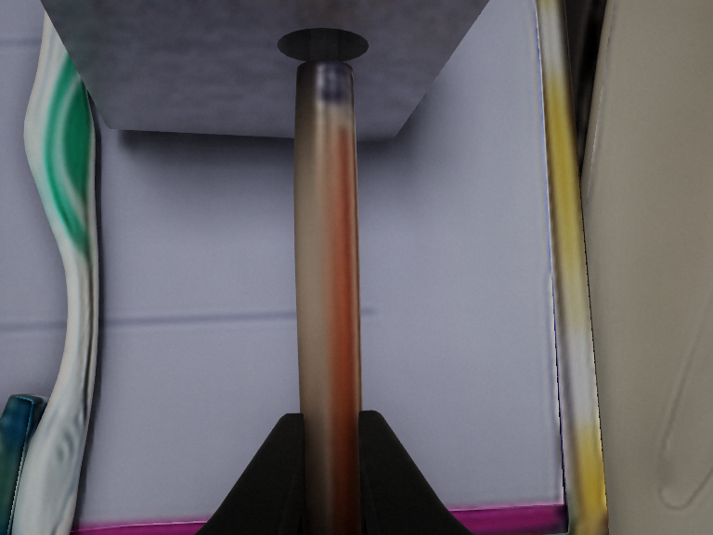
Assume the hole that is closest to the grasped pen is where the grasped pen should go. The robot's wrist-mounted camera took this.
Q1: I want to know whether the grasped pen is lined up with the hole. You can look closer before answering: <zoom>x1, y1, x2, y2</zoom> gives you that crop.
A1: <zoom>180, 0, 490, 310</zoom>
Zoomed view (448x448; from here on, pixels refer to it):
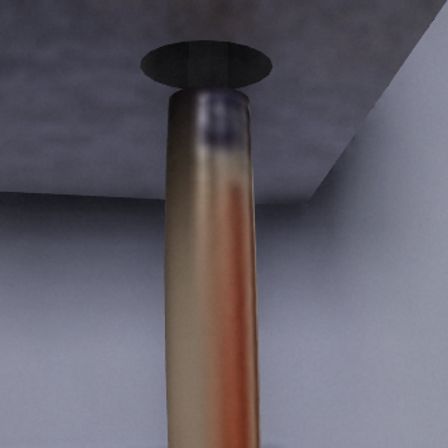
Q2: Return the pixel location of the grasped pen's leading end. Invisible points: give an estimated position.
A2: (208, 100)
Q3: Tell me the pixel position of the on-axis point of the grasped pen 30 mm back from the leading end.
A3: (213, 357)
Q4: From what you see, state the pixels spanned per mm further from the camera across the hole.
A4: 3.7
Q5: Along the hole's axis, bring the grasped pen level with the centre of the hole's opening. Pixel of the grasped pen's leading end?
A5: (209, 73)
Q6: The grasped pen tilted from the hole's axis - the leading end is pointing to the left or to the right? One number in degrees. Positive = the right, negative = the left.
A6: -1
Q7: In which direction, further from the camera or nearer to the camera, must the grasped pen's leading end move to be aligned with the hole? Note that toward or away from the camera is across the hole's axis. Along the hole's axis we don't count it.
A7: nearer
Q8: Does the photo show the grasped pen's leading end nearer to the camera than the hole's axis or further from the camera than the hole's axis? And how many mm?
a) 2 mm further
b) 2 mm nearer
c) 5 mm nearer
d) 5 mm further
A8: a
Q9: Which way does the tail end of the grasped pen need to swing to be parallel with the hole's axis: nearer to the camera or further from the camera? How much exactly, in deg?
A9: further, 1 degree
